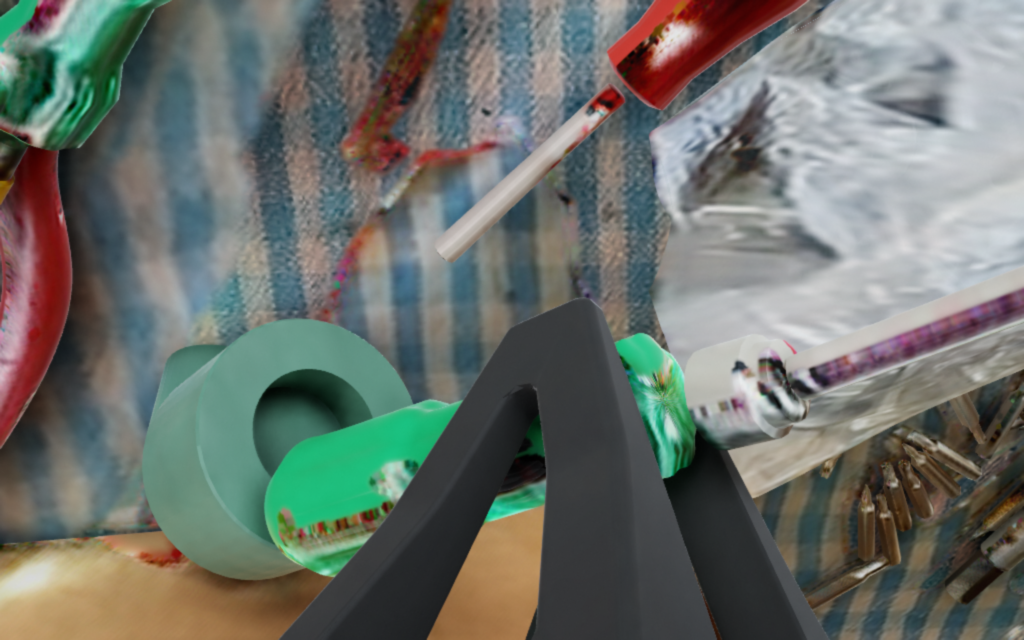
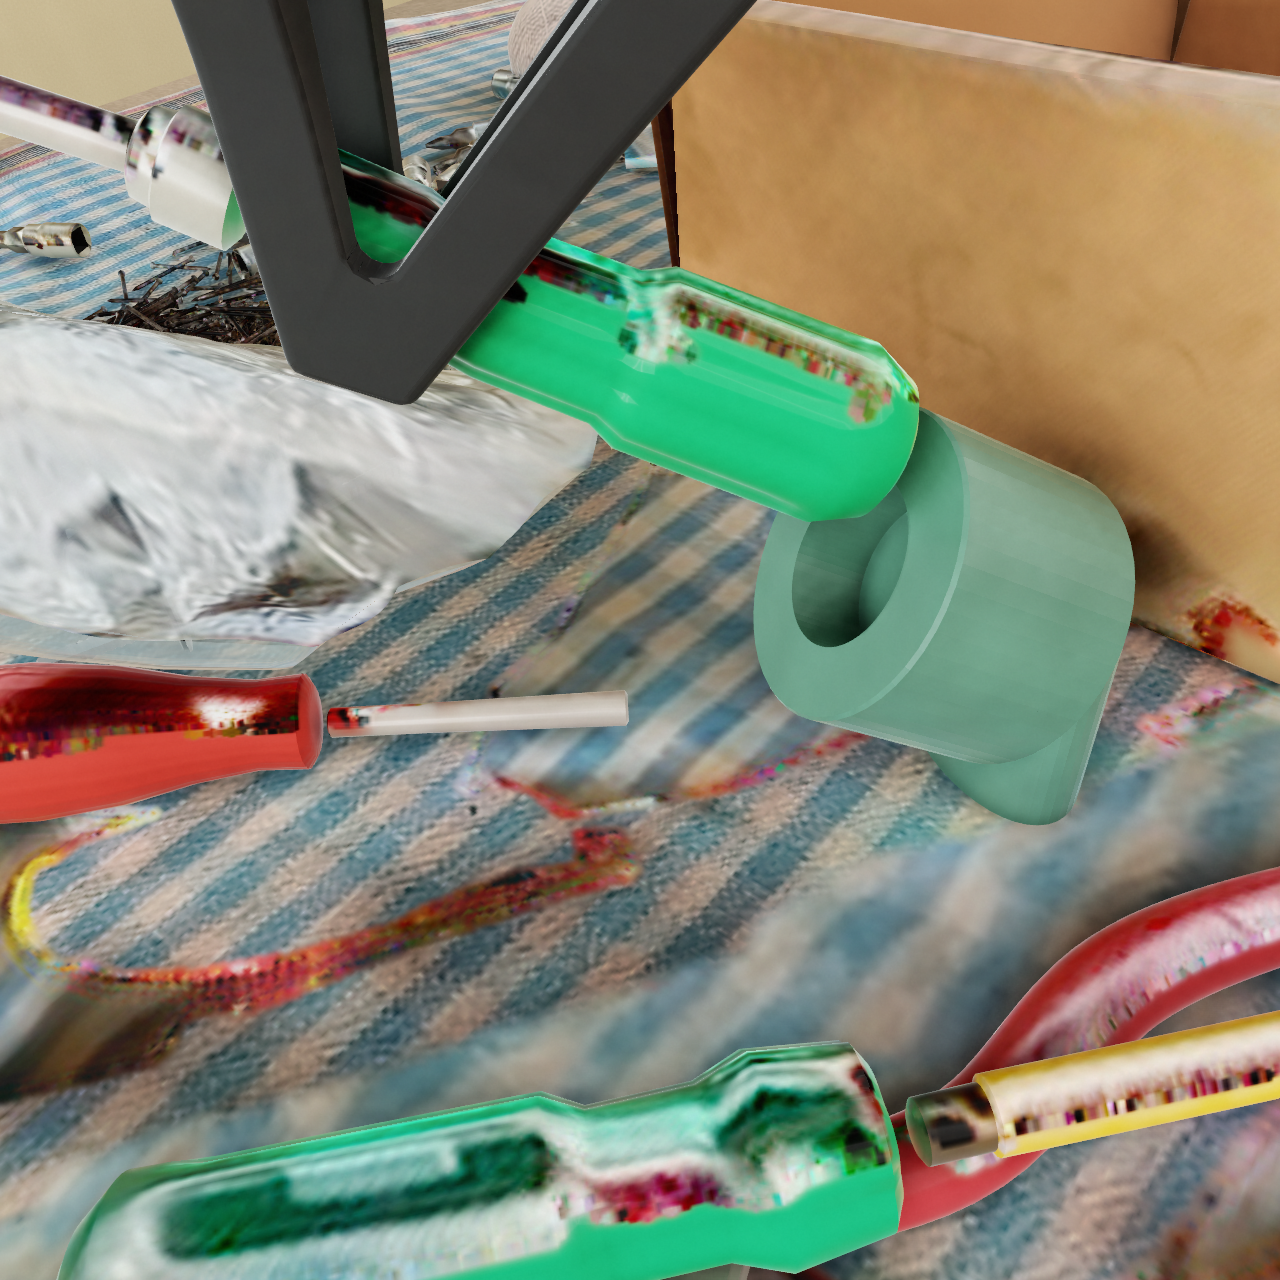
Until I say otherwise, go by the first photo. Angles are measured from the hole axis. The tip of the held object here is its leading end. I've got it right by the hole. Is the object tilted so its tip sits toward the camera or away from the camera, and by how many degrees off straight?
Tip toward the camera, 12°
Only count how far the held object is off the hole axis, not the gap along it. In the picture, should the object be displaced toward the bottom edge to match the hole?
No
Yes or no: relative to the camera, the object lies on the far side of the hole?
No
